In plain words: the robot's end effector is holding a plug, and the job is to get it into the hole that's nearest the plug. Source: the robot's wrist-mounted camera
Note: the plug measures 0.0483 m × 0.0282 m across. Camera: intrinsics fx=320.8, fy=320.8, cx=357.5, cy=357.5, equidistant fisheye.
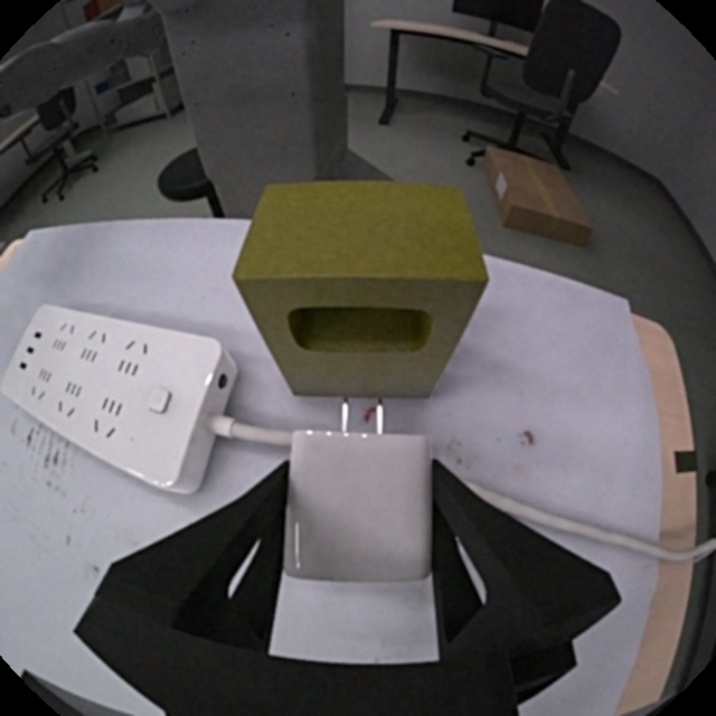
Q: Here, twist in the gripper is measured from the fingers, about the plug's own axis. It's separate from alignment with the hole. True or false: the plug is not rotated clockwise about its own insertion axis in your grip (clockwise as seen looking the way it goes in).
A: False

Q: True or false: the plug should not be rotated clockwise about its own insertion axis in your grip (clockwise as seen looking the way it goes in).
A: True

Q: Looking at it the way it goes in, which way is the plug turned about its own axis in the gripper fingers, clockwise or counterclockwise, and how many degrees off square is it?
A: 4° clockwise

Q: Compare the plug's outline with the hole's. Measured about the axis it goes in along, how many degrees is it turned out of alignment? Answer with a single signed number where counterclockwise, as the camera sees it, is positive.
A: -4 degrees

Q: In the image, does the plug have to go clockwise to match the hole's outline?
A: No.

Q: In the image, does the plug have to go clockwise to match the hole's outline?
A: No.

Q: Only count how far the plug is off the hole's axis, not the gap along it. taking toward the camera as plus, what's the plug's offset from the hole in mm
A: -14.2 mm

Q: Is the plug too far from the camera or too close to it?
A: Too far from the camera, by 14.2 mm.

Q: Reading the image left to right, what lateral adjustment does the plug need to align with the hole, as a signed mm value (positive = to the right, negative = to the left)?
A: -1.7 mm

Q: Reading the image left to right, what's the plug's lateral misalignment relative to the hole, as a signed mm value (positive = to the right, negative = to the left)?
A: +1.7 mm
